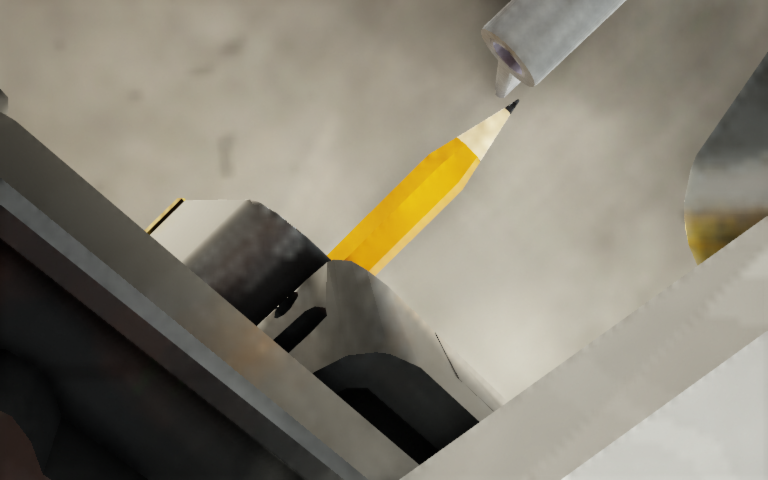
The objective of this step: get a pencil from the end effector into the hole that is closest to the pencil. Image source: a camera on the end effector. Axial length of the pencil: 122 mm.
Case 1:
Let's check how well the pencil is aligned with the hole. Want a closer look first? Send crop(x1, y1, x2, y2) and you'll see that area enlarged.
crop(400, 0, 640, 240)
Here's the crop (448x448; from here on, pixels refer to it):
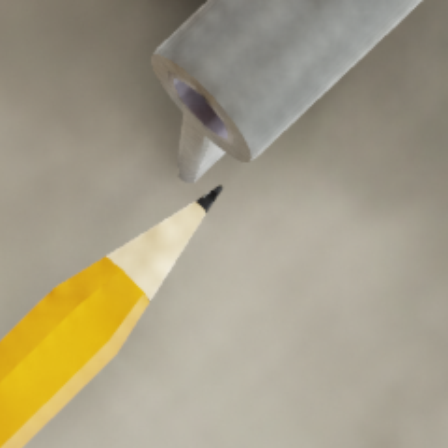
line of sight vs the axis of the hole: 77°
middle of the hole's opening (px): (200, 108)

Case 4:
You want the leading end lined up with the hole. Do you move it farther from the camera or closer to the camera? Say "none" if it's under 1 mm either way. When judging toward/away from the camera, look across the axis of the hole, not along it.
farther

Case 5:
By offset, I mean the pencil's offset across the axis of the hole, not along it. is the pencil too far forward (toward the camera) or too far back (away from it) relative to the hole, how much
too far forward, 7.3 mm
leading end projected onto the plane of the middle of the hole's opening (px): (263, 147)

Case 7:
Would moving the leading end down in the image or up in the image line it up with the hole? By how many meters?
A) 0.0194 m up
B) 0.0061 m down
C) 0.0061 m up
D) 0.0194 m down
C

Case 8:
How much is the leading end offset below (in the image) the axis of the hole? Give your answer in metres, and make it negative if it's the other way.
0.0061

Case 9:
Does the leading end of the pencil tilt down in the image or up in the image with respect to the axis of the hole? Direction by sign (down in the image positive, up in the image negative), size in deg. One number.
-1
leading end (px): (221, 186)
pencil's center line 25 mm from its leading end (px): (9, 396)
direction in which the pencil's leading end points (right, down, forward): [0.71, -0.70, -0.04]
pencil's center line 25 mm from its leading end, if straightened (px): (4, 391)
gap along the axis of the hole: 0.0048 m
